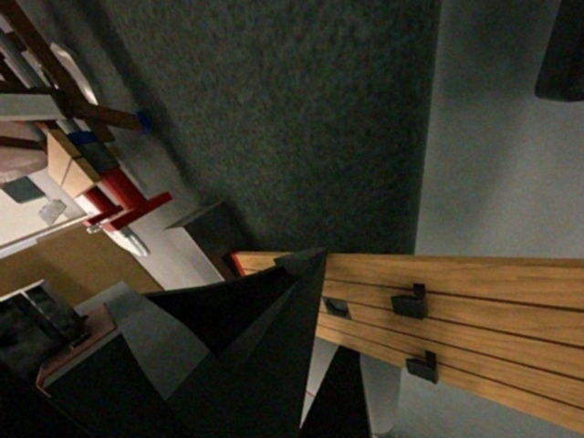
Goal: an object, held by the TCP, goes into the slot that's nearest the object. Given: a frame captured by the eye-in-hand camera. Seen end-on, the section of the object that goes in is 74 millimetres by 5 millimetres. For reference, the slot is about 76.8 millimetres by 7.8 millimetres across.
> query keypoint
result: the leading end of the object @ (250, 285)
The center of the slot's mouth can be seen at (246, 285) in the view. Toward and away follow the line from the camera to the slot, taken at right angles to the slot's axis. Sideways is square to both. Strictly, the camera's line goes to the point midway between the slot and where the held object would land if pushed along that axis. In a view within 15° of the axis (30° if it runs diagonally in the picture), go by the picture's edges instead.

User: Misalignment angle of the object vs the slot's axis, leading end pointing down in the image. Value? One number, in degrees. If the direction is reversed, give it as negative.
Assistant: 1.4

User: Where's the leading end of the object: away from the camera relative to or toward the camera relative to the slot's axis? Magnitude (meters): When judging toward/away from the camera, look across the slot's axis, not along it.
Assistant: Away, 0.0016 m

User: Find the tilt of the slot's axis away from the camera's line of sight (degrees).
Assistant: 38.5 degrees

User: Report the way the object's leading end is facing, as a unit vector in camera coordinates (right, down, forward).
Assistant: [-0.78, 0.11, 0.62]

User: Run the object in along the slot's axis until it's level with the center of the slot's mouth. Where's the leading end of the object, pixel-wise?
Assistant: (247, 285)

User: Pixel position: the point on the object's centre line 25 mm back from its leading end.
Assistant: (268, 289)

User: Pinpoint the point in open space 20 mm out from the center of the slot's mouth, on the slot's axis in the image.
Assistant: (259, 288)

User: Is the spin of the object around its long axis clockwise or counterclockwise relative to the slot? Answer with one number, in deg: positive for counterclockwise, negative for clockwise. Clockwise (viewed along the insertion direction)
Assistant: -7.6

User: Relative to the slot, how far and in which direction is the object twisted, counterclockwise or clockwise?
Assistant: It's twisted 7.6° clockwise.

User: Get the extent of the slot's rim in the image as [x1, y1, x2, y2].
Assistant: [220, 251, 266, 313]

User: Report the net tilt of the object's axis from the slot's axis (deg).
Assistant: 1.4 degrees
